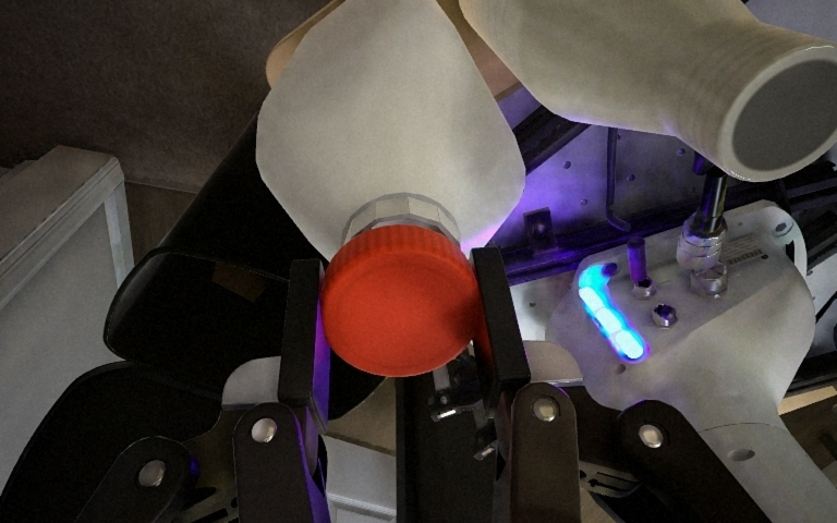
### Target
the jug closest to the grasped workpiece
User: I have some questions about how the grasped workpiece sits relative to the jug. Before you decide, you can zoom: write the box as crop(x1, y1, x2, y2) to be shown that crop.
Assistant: crop(250, 150, 480, 380)
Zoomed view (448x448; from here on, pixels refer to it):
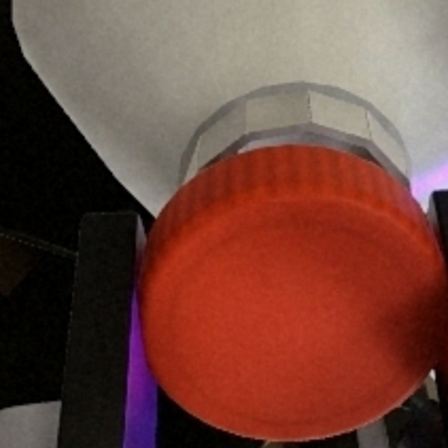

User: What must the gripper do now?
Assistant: Tilt the grasped workpiece's tail end 5° farther from the camera, pivoting on its leading end. Shift the grasped workpiece 1.6 mm right. Then push it straight on.
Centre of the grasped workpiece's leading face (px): [291, 271]
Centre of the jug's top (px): [300, 225]
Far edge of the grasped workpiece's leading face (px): [299, 382]
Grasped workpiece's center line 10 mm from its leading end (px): [294, 315]
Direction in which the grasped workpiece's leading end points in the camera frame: [-0.08, -0.51, 0.86]
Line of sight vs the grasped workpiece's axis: 34°

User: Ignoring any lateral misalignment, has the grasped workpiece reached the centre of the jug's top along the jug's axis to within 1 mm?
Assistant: No
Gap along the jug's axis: 10.3 mm
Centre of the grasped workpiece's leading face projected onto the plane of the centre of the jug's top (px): [288, 226]
